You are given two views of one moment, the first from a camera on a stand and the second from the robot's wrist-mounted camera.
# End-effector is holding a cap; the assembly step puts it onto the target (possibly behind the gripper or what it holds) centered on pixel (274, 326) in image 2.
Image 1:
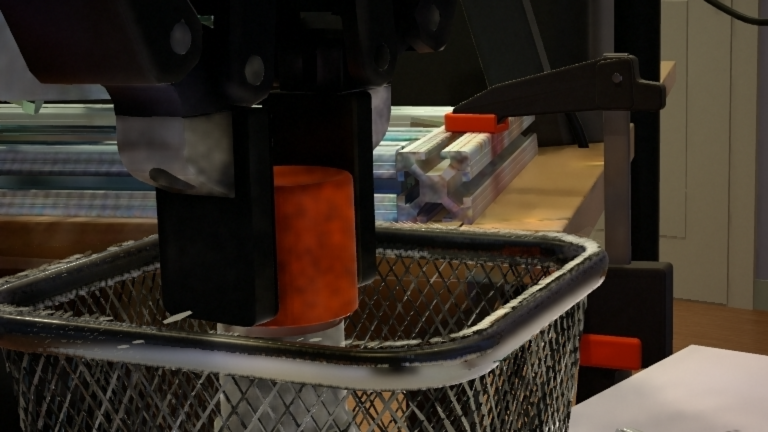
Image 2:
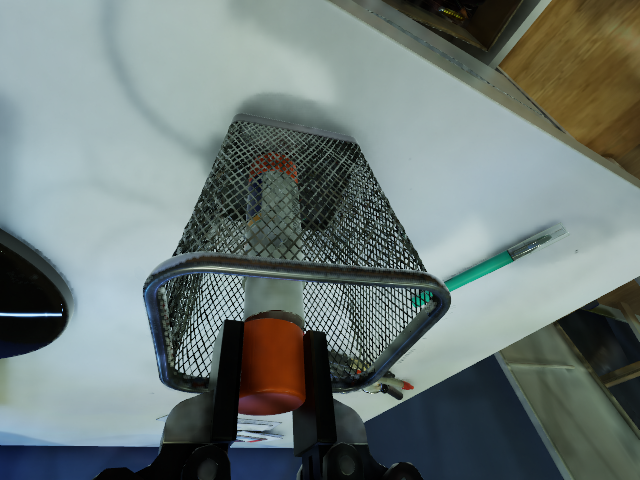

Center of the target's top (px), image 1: (280, 321)
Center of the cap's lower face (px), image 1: (284, 308)
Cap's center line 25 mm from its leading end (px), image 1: (279, 176)
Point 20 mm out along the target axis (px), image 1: (276, 216)
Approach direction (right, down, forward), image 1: [0.03, 0.99, 0.17]
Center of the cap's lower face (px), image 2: (267, 335)
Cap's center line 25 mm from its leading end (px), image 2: (266, 404)
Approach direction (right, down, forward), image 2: [-0.09, -0.74, 0.66]
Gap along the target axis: 3 mm
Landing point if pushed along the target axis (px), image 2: (267, 328)
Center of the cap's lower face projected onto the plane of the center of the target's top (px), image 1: (285, 324)

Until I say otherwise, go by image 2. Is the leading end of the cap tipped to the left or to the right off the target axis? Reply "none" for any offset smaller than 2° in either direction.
none

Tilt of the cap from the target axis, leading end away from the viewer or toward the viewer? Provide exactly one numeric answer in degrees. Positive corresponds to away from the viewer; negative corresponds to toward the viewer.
-0.1

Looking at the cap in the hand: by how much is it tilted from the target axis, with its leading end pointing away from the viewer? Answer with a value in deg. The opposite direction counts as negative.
-0.1

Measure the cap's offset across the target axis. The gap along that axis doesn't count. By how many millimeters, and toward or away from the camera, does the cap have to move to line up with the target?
2 mm toward the camera.

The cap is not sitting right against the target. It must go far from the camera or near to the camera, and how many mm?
Near to the camera, by 2 mm.
